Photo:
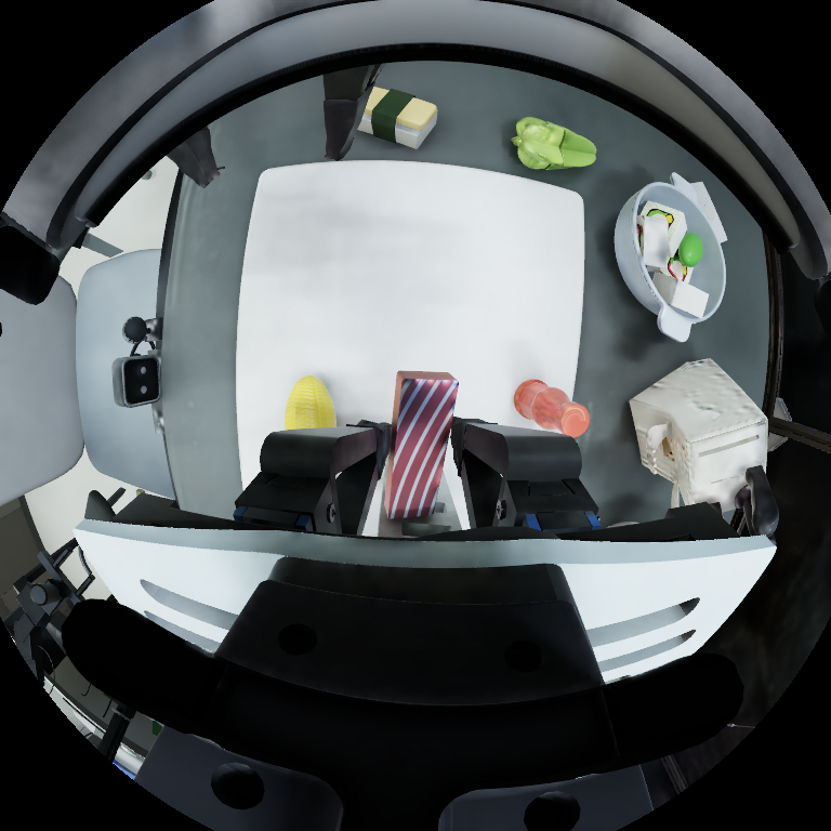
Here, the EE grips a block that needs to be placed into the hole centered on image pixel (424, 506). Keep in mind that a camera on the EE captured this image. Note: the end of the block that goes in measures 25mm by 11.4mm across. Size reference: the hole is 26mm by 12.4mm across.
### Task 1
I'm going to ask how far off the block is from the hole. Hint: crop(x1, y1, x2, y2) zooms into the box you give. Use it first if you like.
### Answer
crop(310, 360, 540, 590)
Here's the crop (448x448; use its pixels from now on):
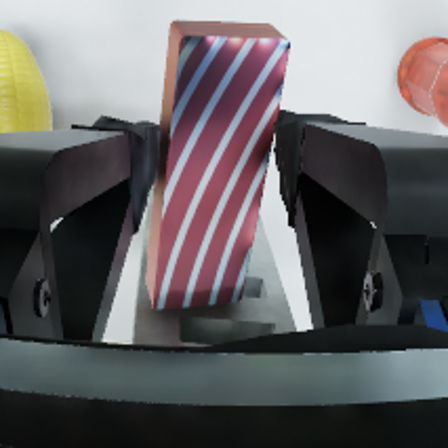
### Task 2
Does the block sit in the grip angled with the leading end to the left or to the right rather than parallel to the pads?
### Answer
Left
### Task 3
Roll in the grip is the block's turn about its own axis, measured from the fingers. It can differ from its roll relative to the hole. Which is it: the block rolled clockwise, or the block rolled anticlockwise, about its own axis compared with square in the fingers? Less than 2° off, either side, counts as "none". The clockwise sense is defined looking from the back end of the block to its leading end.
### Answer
Anticlockwise
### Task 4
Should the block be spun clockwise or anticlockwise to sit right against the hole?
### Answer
clockwise
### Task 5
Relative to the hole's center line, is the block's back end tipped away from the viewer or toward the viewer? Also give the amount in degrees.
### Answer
Toward, 12°
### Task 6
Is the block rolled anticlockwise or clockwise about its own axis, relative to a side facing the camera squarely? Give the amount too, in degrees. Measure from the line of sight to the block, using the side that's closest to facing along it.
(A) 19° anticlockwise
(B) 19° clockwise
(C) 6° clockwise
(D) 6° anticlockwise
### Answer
A
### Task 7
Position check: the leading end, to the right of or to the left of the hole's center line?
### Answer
Left
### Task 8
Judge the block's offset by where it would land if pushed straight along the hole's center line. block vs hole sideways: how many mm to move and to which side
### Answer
8.0 mm, right
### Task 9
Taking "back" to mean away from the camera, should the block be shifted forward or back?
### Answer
back
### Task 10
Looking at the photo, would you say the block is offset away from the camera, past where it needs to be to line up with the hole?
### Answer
No
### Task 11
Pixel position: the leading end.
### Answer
(192, 293)
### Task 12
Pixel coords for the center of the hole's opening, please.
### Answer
(222, 284)
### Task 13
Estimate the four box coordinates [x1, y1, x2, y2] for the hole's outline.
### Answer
[178, 270, 268, 298]
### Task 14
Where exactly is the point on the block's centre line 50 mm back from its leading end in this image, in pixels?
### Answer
(215, 134)
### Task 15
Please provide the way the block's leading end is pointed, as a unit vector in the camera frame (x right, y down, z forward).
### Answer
[-0.12, 0.90, 0.42]
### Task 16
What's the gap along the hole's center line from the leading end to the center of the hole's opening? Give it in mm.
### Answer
2.3 mm
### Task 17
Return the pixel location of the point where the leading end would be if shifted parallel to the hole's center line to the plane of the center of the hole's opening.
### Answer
(191, 300)
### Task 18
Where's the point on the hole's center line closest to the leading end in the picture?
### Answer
(223, 277)
